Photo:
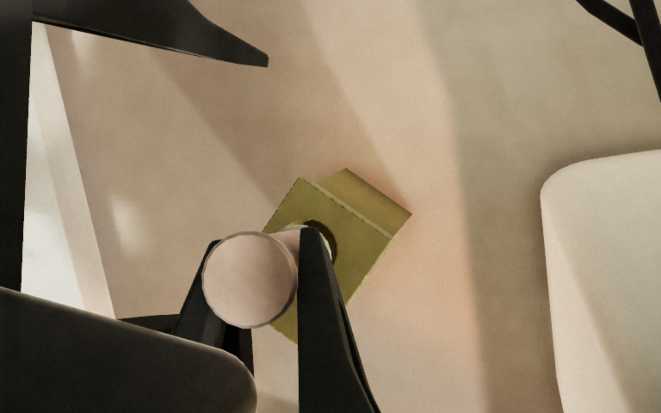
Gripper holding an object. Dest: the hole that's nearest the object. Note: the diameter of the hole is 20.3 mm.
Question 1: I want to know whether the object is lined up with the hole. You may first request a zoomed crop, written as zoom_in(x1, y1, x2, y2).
zoom_in(250, 150, 420, 320)
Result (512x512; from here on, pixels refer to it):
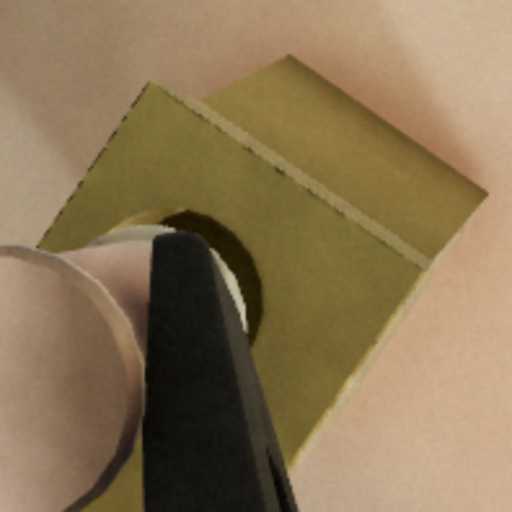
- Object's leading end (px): (149, 324)
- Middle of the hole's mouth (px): (170, 301)
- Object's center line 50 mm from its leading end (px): (5, 387)
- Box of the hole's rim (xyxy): [79, 208, 262, 394]
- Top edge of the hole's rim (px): (170, 207)
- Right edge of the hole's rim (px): (263, 301)
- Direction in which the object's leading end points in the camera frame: [0.13, 0.01, 0.99]

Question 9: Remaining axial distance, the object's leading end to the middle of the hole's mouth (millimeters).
Can't tell exactly from nearly end-on: about 26 to 46 mm. A side view would settle it.
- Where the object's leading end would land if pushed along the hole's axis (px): (198, 305)

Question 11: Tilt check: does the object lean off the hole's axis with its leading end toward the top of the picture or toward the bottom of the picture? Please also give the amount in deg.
Up, 0.9 degrees

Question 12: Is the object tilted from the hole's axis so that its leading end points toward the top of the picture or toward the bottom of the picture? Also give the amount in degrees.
Up, 0.9 degrees

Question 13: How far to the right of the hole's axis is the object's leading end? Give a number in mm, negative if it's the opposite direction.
+3.2

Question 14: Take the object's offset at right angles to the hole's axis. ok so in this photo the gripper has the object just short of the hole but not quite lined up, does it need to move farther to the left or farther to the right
farther to the left
